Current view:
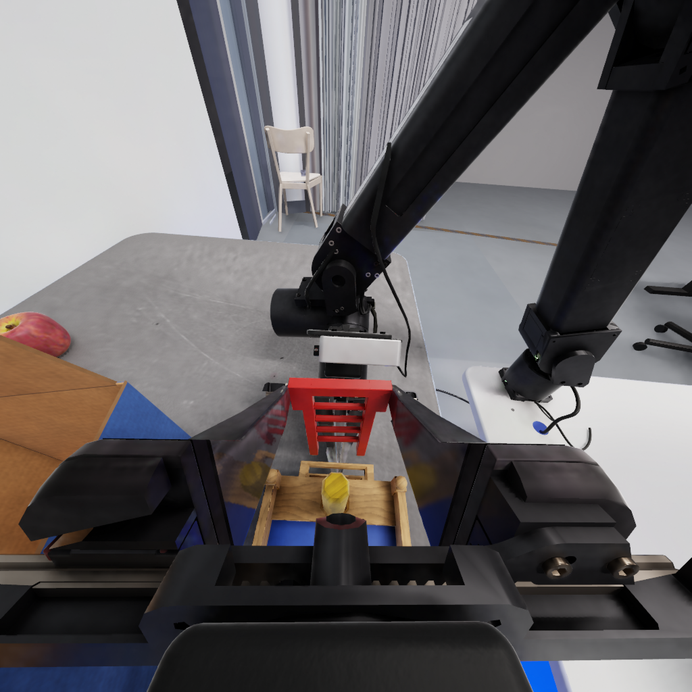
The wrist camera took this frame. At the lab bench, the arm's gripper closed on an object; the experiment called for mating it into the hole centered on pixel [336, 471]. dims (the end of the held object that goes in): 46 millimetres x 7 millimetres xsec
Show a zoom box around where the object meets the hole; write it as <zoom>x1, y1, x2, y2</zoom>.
<zoom>240, 350, 400, 510</zoom>
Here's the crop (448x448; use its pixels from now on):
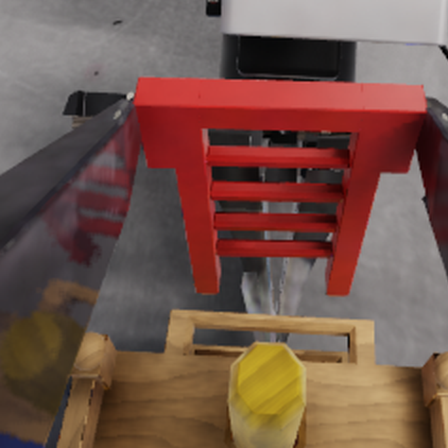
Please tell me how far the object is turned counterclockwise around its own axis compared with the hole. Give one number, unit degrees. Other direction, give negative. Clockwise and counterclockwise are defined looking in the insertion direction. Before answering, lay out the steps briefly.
Across its lower end, its midline runs from [201, 287] to [343, 290]
Matched to the hole, that would run from [201, 285] to [343, 292]
So it's rolled about 2° counterclockwise
Answer: 2
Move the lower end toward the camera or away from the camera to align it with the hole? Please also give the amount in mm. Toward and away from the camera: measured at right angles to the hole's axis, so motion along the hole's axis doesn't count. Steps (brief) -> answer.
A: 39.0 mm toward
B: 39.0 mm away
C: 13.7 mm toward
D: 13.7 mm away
Lower end at [272, 288], hole at [270, 340]
Gap along the axis ≈ 2.8 mm
Pushed straight in, it lands at [272, 291]
Its miss has a component of 48.4 px away from the camera
Scale that way ≈ 3.54 px/mm
Offset = 48.4 / 3.54 = 13.7 mm
Answer: C
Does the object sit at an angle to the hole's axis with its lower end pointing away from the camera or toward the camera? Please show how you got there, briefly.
If it were straight, the object would be seen about 17° from end-on
It's seen about 21° from end-on
Its tail end leans 21 - 17 = 4° away from the camera, so its lower end points toward the camera
Answer: Toward
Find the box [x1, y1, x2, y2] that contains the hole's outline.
[185, 317, 354, 363]
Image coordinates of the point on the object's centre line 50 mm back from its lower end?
[275, 213]
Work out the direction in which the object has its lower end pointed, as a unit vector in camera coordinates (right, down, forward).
[-0.04, 0.71, 0.70]
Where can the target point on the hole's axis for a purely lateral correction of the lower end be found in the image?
[271, 337]
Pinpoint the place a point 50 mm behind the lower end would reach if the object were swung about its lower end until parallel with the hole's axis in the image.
[276, 223]
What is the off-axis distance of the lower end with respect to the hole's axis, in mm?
13.7 mm
